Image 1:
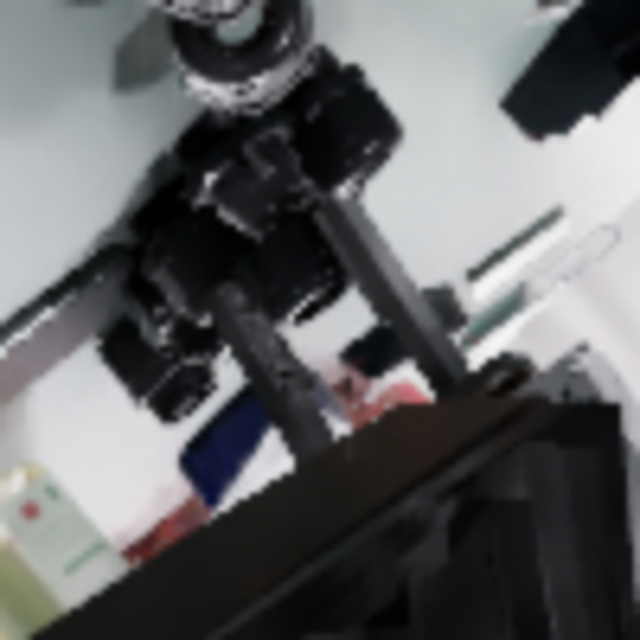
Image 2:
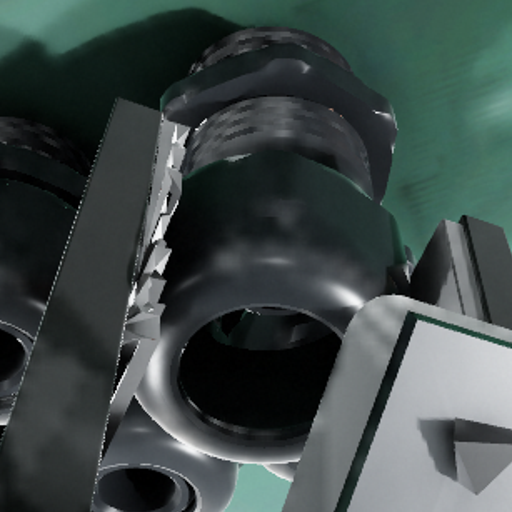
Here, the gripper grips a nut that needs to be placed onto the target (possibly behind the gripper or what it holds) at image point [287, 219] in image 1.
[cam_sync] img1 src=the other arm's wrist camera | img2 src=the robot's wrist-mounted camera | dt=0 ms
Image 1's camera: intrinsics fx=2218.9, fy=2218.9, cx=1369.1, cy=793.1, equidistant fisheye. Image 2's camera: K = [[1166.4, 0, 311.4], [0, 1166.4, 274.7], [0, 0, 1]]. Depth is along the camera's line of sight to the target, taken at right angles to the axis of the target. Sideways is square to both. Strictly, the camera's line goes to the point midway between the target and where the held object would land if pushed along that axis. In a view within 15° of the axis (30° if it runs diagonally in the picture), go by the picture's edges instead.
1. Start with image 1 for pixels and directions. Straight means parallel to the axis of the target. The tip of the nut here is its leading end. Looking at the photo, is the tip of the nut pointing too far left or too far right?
It's pointing too far right.

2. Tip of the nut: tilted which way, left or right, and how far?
6° to the right

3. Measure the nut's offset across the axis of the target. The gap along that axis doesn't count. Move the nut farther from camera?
Yes

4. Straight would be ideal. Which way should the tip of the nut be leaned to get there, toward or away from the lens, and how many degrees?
Toward the lens, 6°

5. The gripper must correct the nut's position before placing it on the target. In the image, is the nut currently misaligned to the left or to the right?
To the left

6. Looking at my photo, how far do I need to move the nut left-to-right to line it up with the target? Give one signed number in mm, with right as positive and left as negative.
+6 mm

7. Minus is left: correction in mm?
6 mm
